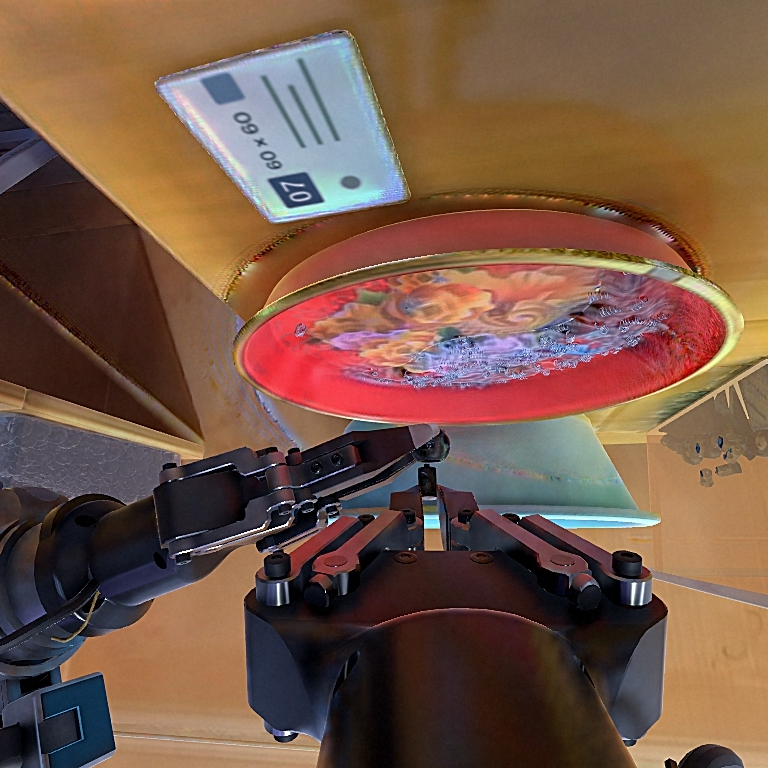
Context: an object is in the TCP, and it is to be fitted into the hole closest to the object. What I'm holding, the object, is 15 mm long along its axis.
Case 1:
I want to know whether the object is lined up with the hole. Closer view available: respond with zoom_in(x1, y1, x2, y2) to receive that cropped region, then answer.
zoom_in(390, 420, 490, 520)
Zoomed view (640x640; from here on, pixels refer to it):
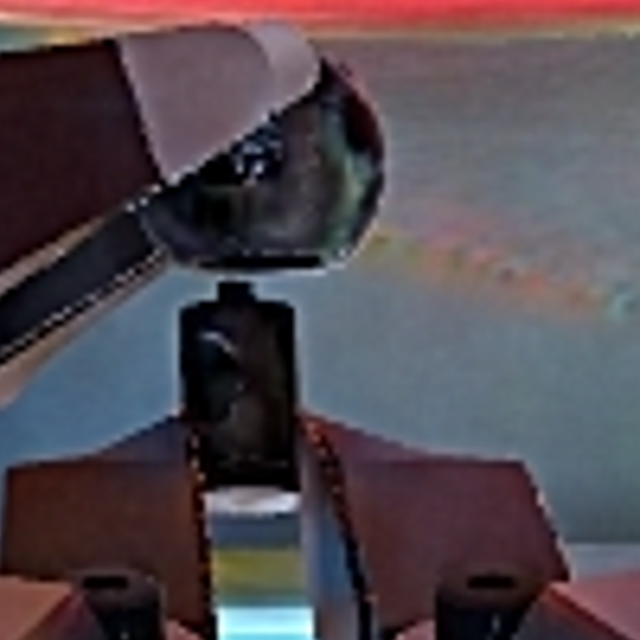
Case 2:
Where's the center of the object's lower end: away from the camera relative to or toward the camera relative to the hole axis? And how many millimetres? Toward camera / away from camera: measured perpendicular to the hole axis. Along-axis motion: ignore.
Unclear from this view: somewhere between 8.0 mm toward and 6.0 mm away. A closer look or another angle would help.
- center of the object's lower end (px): (235, 282)
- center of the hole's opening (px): (259, 263)
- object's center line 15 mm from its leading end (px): (243, 497)
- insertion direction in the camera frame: [0.00, -0.96, 0.29]
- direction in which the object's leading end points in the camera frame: [0.00, -0.92, 0.40]
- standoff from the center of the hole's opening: 1.0 mm
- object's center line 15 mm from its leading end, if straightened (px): (241, 500)
